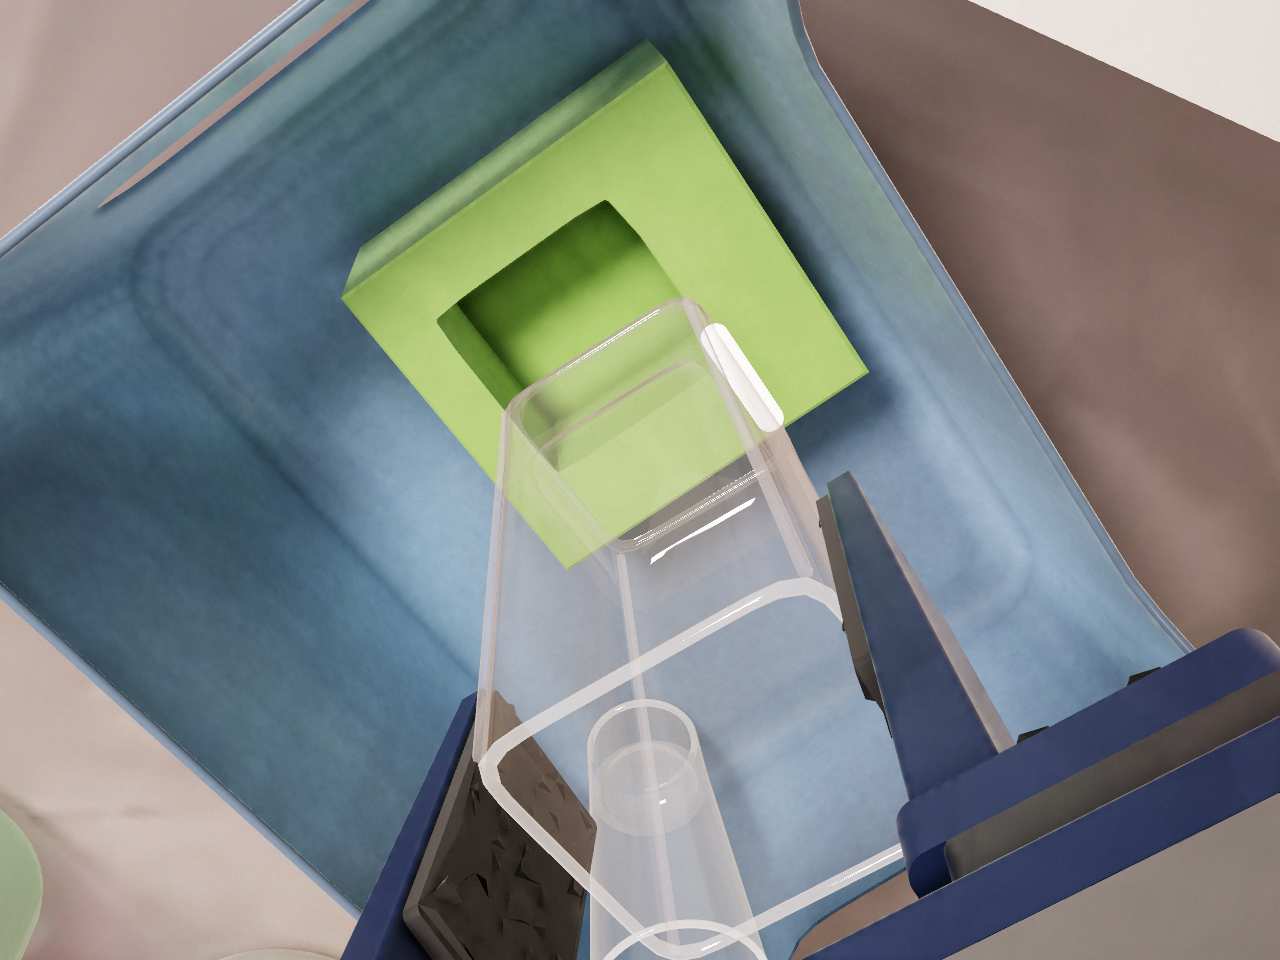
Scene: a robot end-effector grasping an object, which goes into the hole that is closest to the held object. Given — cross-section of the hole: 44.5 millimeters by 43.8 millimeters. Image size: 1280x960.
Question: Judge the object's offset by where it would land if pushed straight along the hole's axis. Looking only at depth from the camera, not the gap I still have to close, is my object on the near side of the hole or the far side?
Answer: It's on the far side.
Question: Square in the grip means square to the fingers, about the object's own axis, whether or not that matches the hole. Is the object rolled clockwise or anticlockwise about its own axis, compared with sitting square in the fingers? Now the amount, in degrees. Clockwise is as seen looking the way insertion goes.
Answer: 1° clockwise
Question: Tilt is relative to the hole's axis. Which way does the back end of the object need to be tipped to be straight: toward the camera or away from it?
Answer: The back end needs to be tipped toward the camera.
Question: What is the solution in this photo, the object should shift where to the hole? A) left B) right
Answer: A
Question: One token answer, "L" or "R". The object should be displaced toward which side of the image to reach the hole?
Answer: L
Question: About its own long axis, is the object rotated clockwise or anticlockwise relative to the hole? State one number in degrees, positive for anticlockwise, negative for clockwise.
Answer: -1
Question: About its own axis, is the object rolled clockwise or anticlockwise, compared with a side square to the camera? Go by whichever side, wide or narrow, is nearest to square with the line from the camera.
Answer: anticlockwise
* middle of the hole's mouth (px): [582, 340]
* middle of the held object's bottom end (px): [650, 428]
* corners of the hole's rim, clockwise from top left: [431, 319], [609, 192], [728, 361], [557, 476]
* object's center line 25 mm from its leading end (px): [667, 501]
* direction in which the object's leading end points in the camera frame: [-0.11, -0.52, 0.85]
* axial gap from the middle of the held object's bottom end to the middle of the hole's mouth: 39.5 mm
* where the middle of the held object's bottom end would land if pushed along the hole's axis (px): [631, 357]
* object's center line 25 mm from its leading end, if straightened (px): [665, 485]
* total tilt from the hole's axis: 7°
